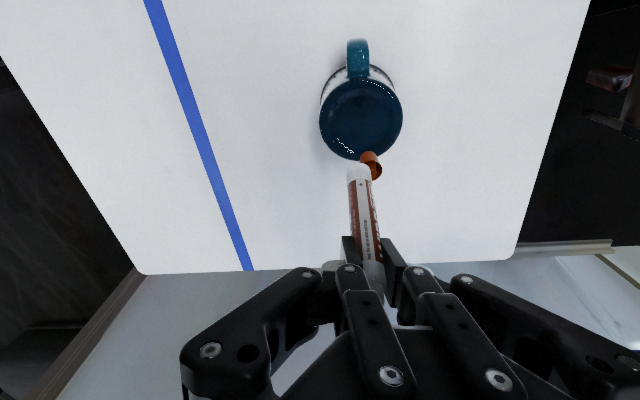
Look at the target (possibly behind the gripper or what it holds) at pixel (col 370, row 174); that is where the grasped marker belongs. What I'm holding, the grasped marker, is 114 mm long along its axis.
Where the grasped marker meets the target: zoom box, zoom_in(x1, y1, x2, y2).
zoom_in(310, 140, 410, 240)
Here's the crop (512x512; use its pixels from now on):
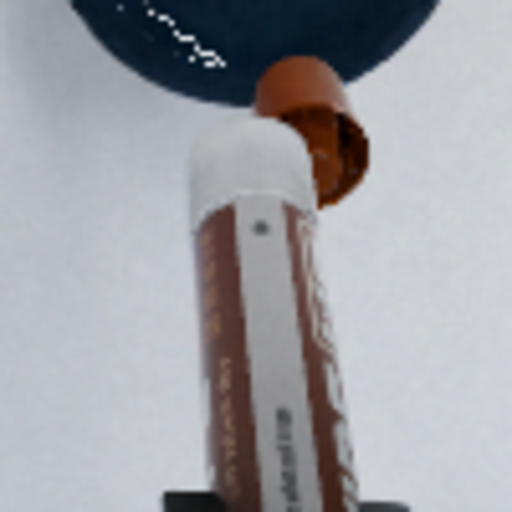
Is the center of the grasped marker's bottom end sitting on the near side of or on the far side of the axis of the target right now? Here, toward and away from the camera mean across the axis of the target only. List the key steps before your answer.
Leading end at x=246, y=164, target at x=311, y=175
Gap along the axis ≈ 9.9 mm
Pushed straight on, it lands at x=243, y=134
Its miss has a component of 49.5 px to the near side
Scale that way ≈ 5.95 px/mm
Offset = 49.5 / 5.95 = 8.3 mm
Answer: near side
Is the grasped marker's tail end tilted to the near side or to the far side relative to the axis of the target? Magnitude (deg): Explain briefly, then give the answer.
If it were straight, the grasped marker would be seen about 27° from end-on
It's seen about 40° from end-on
Its tail end leans 40 - 27 = 13° to the far side, so its leading end points to the near side
Answer: 13 degrees to the far side
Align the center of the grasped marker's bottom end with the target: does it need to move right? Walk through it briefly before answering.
Leading end at x=246, y=164, target at x=311, y=175
Gap along the axis ≈ 9.9 mm
Pushed straight on, it lands at x=243, y=134
Its miss has a component of 62.3 px left
Scale that way ≈ 6.74 px/mm
Offset = 62.3 / 6.74 = 9.2 mm
Answer: yes
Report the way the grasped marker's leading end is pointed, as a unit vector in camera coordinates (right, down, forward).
[0.02, -0.71, 0.70]
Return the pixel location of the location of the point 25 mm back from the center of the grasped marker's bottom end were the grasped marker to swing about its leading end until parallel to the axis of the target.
x=253, y=252
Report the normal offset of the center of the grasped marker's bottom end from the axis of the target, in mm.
12.4
